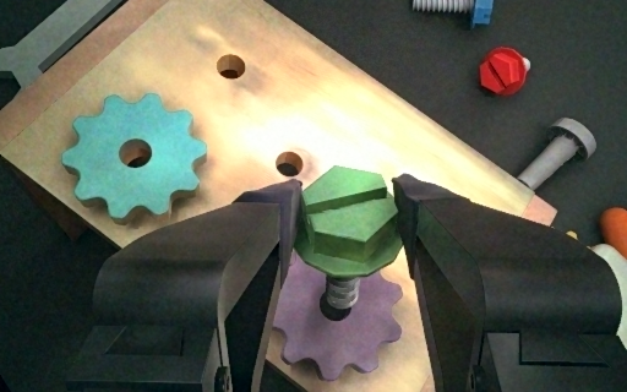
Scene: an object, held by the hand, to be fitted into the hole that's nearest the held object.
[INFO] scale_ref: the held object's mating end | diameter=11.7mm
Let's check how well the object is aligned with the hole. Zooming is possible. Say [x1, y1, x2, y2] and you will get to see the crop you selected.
[260, 200, 400, 340]
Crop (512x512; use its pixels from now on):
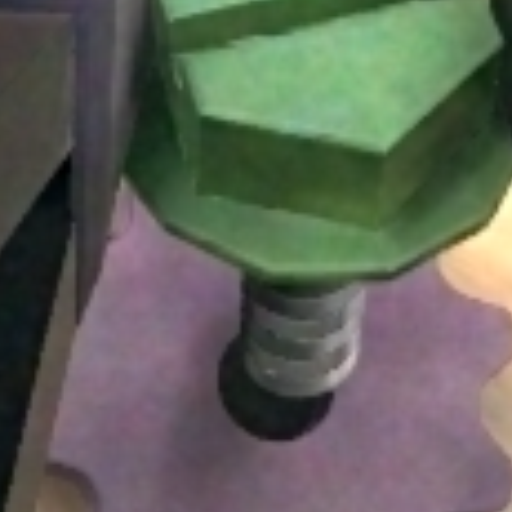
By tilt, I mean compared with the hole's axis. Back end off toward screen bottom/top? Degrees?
Toward screen top, 17°
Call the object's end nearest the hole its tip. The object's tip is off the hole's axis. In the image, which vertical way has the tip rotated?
Down
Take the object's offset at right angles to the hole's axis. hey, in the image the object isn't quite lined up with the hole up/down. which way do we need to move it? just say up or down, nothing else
down
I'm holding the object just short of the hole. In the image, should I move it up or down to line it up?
down
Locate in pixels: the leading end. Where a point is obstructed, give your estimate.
(293, 351)
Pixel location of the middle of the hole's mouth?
(276, 381)
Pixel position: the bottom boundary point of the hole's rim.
(277, 441)
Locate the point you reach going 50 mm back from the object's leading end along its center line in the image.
(314, 64)
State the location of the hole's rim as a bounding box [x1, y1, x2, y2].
[218, 322, 334, 441]
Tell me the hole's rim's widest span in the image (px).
121 px
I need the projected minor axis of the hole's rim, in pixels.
114 px
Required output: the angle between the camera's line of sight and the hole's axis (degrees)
15°
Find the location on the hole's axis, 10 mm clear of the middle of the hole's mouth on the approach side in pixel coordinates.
(297, 364)
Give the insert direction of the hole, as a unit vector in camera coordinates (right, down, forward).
[-0.16, 0.34, 0.92]
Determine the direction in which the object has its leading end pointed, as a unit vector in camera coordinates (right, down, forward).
[0.01, 0.60, 0.80]
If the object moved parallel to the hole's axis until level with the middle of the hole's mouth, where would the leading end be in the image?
(285, 358)
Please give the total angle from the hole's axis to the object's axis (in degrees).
19°
